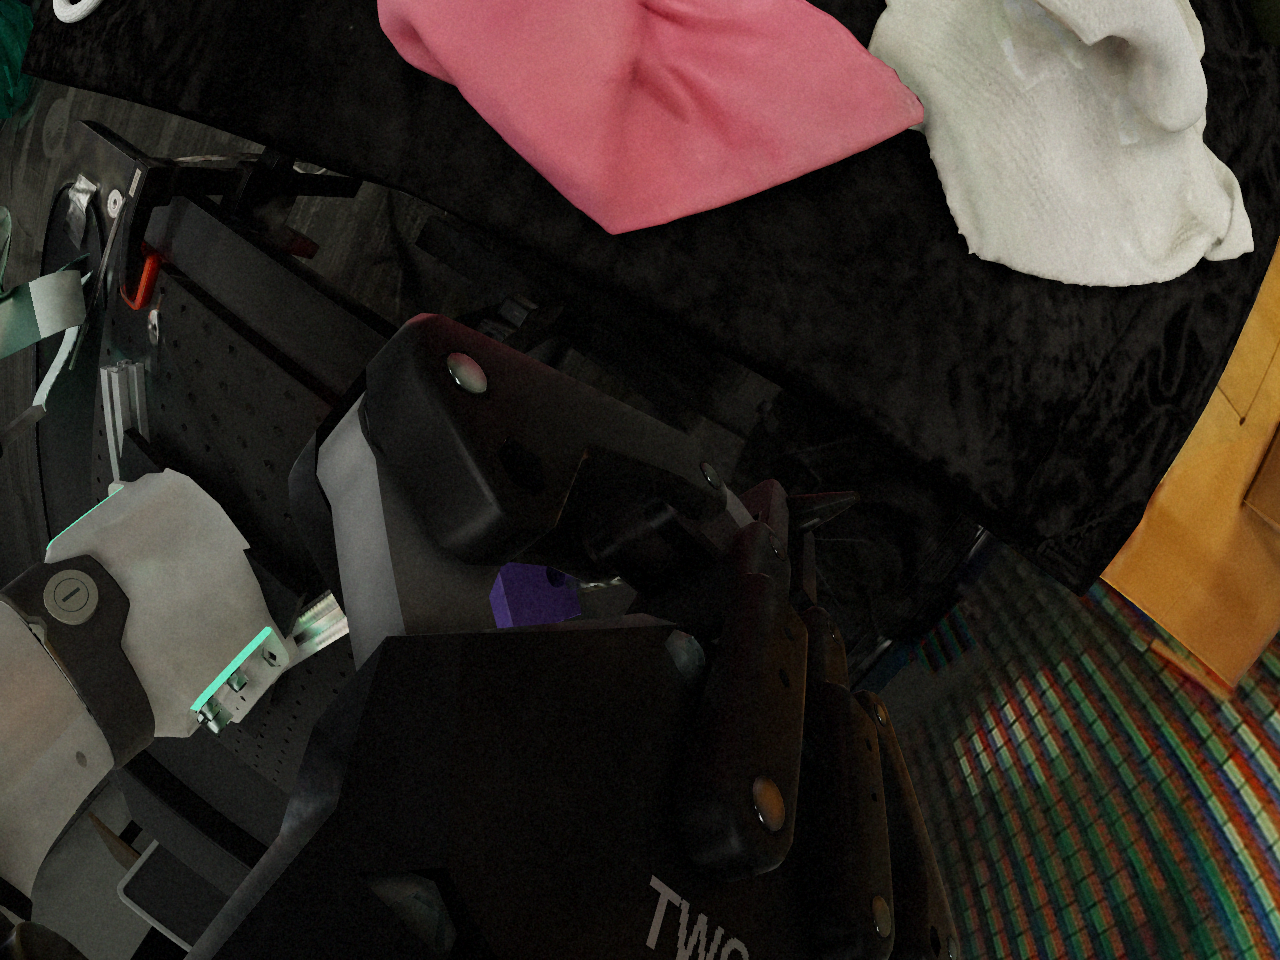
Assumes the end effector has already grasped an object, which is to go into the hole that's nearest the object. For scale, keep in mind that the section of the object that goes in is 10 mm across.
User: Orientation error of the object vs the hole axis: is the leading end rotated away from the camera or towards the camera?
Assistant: Away
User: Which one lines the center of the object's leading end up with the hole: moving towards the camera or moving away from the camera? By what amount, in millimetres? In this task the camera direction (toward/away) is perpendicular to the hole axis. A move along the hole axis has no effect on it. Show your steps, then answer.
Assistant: Leading end at (572, 583), hole at (555, 574)
Gap along the axis ≈ 9.1 mm
Pushed straight in, it lands at (556, 586)
Its miss has a component of 2.6 px towards the camera
Scale that way ≈ 1.57 px/mm
Offset = 2.6 / 1.57 = 1.7 mm
So: Away, 1.7 mm
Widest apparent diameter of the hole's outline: 27 px
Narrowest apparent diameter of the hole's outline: 18 px
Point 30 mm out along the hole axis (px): (611, 560)
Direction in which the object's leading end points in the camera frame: [-0.51, 0.27, 0.81]
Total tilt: 24°
